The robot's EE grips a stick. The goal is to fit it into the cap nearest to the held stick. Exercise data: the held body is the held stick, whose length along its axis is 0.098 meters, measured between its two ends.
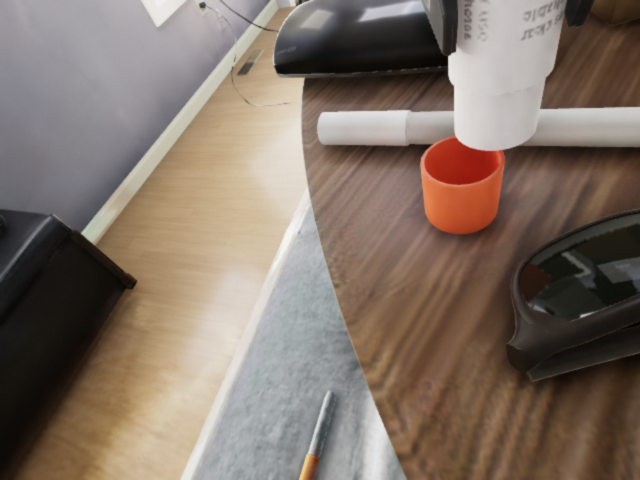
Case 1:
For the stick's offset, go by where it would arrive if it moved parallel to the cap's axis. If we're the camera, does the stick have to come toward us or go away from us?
toward us
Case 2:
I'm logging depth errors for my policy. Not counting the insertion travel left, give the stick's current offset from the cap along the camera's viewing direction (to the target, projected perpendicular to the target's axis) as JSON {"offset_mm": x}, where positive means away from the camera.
{"offset_mm": 4.5}
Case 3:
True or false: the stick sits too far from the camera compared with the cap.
True
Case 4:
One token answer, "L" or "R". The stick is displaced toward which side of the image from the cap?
R
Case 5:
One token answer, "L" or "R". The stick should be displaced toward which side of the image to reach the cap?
L
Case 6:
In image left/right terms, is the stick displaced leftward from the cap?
No
